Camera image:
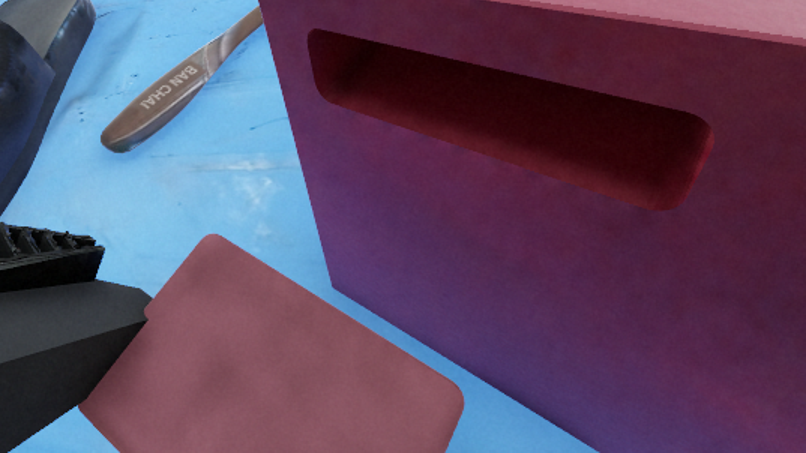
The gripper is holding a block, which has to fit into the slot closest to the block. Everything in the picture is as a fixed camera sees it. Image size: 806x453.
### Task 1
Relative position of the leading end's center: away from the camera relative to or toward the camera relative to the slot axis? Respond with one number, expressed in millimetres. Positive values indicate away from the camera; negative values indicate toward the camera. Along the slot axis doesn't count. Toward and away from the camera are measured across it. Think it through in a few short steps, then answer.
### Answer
Leading end at (323, 305), slot at (459, 106)
Gap along the axis ≈ 28.5 mm
Pushed straight in, it lands at (402, 199)
Its miss has a component of 106.6 px away from the camera
Scale that way ≈ 3.38 px/mm
Offset = 106.6 / 3.38 = 31.5 mm
Answer: 31.5
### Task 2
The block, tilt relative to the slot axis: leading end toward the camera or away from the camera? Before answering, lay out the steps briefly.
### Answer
If it were straight, the block would be seen about 72° from end-on
It's seen about 74° from end-on
Its tail end leans 74 - 72 = 2° away from the camera, so its leading end points toward the camera
Answer: toward
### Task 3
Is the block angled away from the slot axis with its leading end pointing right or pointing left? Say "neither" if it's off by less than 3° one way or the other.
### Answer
left
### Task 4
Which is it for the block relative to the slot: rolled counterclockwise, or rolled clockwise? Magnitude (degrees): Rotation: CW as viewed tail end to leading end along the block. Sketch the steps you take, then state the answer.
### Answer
Across its leading end, its midline runs from (215, 237) to (464, 396)
Matched to the slot, that would run from (220, 247) to (467, 388)
So it's rolled about 9° clockwise
Answer: 9° clockwise
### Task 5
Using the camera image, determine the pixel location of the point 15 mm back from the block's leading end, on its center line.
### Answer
(276, 380)
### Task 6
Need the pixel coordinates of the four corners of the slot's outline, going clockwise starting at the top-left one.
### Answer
(303, 25), (726, 121), (675, 219), (318, 98)
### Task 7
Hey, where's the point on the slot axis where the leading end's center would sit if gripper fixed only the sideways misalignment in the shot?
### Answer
(358, 237)
